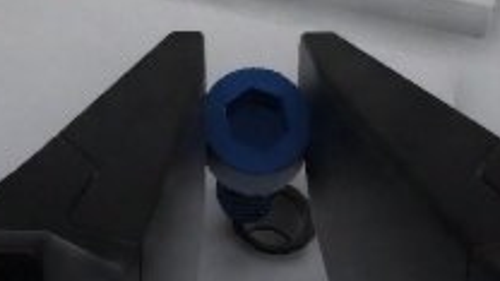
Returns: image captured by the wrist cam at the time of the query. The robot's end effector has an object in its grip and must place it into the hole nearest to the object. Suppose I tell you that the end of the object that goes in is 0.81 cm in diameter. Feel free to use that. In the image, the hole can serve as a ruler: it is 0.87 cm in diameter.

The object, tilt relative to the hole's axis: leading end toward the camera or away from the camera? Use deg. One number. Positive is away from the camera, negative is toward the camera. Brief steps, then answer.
Leading end at (245, 193)
20 mm back along its center line: (252, 143)
If it were straight, that would be at (256, 95)
The difference has a component of 41.4 px toward the camera
At about 6.44 px/mm, that's 41.4 / 6.44 = 6.4 mm
Its top leans asin(6.4 / 20) = 19° that way, so its leading end points away from the camera
Answer: 19

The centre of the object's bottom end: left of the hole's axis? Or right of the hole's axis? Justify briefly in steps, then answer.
Leading end at (245, 193), hole at (272, 216)
Gap along the axis ≈ 4.4 mm
Pushed straight in, it lands at (242, 212)
Its miss has a component of 29.8 px left
Scale that way ≈ 7.19 px/mm
Offset = 29.8 / 7.19 = 4.1 mm
Answer: left

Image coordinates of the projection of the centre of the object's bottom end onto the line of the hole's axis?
(275, 197)
